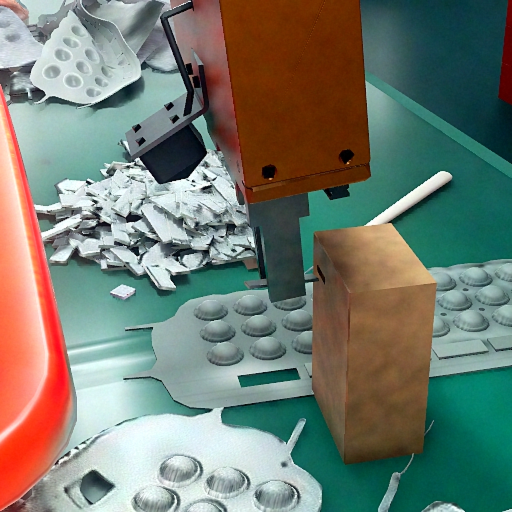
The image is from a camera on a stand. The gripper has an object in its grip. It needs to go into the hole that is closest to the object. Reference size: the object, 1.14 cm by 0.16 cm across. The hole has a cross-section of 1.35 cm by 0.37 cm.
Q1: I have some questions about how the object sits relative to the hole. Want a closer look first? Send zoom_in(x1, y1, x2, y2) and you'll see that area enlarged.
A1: zoom_in(230, 200, 360, 330)
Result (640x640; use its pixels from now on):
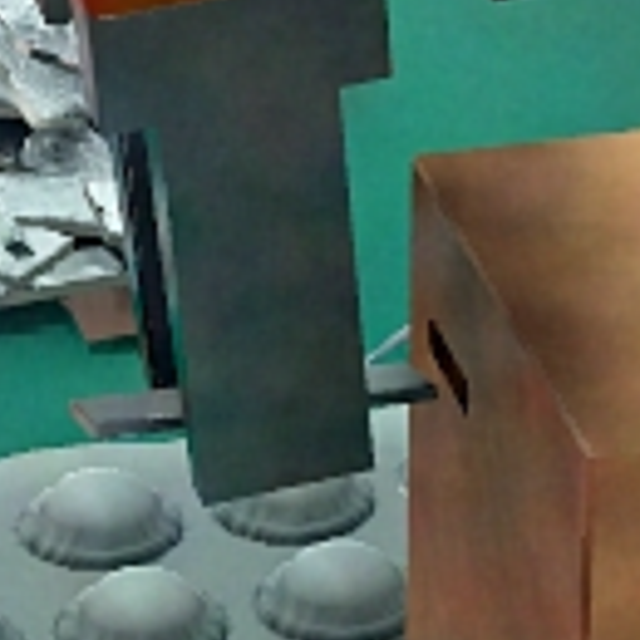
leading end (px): (421, 380)
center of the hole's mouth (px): (448, 366)
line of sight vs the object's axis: 76°
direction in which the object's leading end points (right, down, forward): [0.98, -0.11, 0.18]
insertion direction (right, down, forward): [0.98, -0.11, 0.17]

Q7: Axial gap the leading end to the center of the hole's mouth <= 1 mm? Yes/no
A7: no
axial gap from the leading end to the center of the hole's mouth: 3 mm
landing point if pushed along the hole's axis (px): (449, 377)
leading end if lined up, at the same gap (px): (421, 369)

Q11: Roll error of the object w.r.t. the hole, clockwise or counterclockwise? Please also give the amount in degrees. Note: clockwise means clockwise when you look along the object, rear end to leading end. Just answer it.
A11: 17° counterclockwise

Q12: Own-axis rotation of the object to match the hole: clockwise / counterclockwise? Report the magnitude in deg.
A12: 17° clockwise

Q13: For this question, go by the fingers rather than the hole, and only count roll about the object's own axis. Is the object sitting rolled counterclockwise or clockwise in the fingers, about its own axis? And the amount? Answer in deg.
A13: 17° counterclockwise
